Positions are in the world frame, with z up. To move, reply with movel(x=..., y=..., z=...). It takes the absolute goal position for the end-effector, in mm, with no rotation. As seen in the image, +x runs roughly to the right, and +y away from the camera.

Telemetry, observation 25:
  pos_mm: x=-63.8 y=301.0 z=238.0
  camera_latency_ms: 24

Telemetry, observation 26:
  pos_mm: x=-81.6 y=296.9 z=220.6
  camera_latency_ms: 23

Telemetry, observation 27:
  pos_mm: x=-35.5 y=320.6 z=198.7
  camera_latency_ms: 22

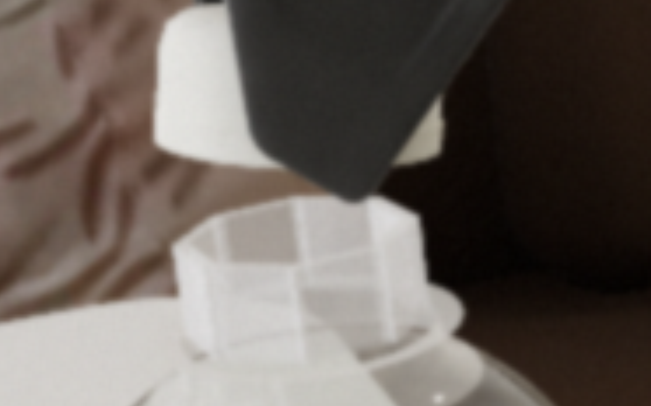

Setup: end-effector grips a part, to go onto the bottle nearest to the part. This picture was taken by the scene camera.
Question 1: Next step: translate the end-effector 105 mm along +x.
movel(x=69.5, y=320.6, z=198.7)
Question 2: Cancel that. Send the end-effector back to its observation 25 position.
movel(x=-63.8, y=301.0, z=238.0)
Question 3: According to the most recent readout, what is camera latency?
22 ms
